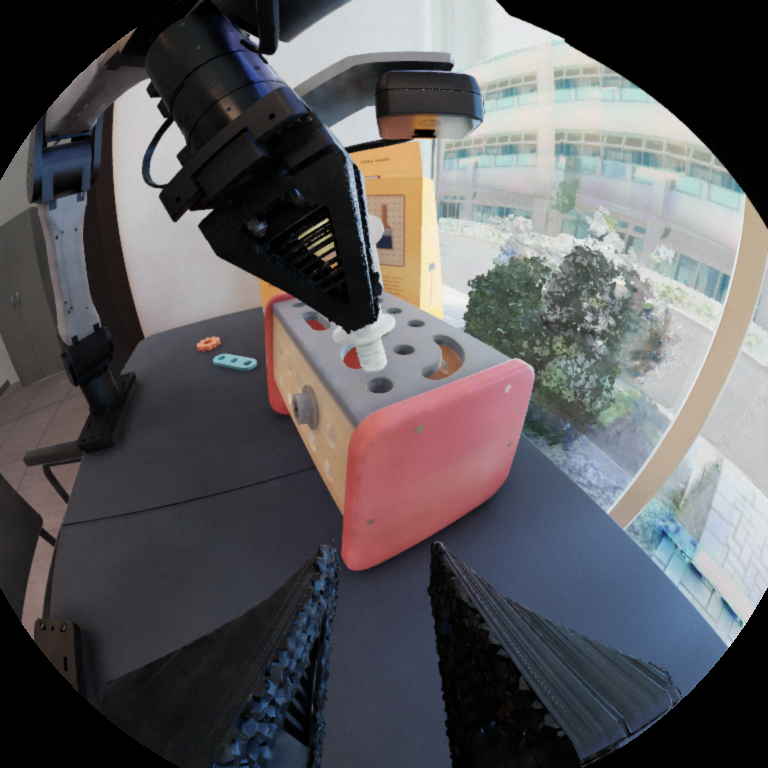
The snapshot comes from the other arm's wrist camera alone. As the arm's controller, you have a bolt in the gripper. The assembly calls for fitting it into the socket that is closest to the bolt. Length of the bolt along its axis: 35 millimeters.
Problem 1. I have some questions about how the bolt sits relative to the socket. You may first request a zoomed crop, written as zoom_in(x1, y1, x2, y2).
zoom_in(310, 310, 420, 420)
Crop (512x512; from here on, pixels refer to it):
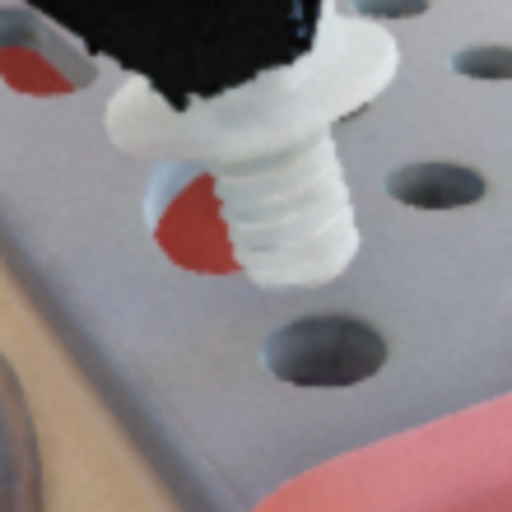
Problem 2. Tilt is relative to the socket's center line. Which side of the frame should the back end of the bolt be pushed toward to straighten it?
Right
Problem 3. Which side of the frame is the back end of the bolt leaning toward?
Left
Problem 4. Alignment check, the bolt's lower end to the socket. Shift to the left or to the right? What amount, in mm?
2 mm right
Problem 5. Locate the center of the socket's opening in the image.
(324, 349)
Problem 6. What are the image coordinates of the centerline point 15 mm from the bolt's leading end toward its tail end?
(273, 157)
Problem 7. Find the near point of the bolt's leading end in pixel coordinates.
(304, 295)
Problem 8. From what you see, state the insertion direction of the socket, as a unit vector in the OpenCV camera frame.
[-0.01, 0.83, 0.56]
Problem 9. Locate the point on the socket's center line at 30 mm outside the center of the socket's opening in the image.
(325, 129)
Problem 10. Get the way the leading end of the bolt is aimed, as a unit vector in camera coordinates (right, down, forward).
[0.23, 0.83, 0.51]
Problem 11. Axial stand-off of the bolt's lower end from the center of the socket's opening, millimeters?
10 mm
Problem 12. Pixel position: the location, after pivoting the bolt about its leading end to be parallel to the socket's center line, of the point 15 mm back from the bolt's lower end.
(304, 155)
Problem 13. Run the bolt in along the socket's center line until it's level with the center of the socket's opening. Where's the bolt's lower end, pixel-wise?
(305, 338)
